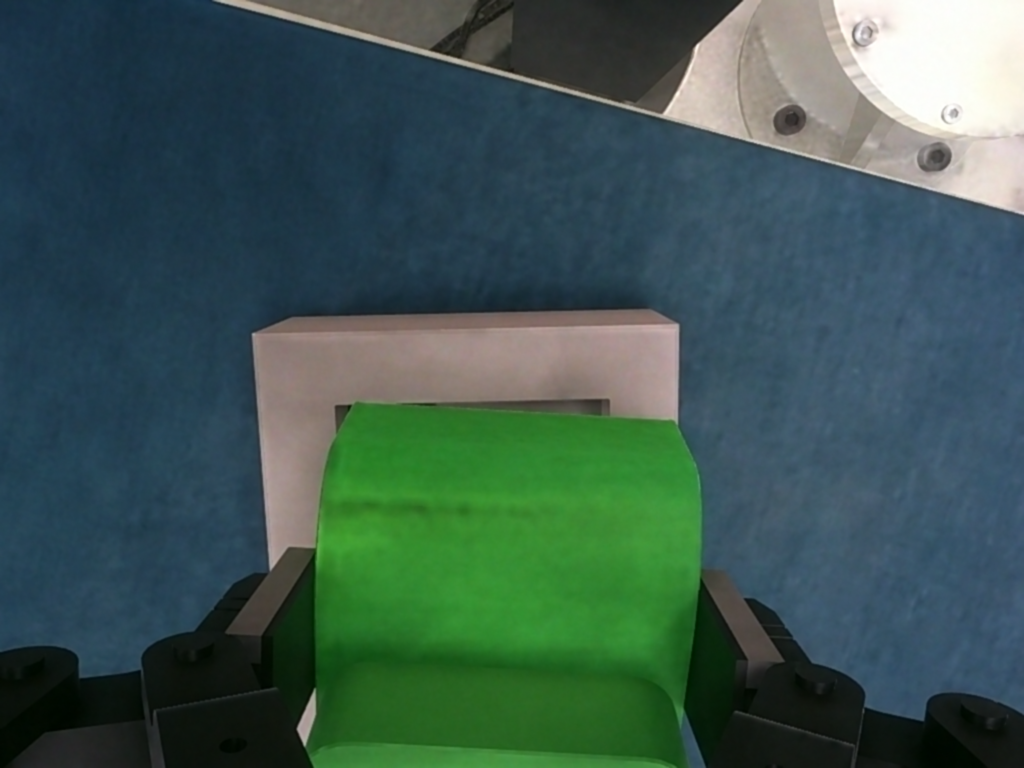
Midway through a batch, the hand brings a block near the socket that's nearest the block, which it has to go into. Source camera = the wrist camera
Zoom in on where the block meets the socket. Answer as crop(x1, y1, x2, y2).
crop(250, 178, 840, 768)
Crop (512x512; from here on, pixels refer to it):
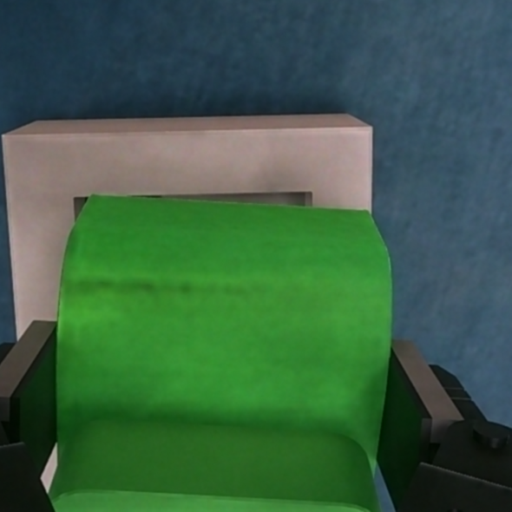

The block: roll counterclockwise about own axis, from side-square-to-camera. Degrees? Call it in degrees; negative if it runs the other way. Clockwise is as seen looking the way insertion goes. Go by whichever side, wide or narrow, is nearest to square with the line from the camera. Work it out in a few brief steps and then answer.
Across its leading end, its midline runs from (90, 317) to (353, 332)
Square to the camera, that would run from (90, 320) to (353, 329)
So it's rolled about 2° clockwise
So: -2

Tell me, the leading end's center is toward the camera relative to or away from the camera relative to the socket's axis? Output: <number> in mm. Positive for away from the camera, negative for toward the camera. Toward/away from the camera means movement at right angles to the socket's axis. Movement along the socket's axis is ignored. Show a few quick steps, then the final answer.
Leading end at (222, 324), socket at (196, 308)
Gap along the axis ≈ 31.3 mm
Pushed straight in, it lands at (221, 283)
Its miss has a component of 25.7 px toward the camera
Scale that way ≈ 3.42 px/mm
Offset = 25.7 / 3.42 = 7.5 mm
So: -7.5

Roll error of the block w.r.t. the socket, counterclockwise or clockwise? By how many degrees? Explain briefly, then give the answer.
Across its leading end, its midline runs from (90, 317) to (353, 332)
Matched to the socket, that would run from (90, 326) to (354, 323)
So it's rolled about 5° clockwise
So: Clockwise, 5°

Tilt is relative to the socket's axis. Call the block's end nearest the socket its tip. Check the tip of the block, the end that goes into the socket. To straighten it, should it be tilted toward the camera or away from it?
Away from it

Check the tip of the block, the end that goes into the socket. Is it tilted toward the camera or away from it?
Toward the camera

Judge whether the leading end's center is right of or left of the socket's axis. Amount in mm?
Right, 6.7 mm

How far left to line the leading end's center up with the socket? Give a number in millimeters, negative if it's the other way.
6.7
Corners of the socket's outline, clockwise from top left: (73, 196), (312, 191), (312, 413), (86, 418)
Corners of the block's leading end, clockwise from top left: (89, 193), (369, 209), (339, 442), (90, 428)
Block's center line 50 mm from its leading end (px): (217, 470)
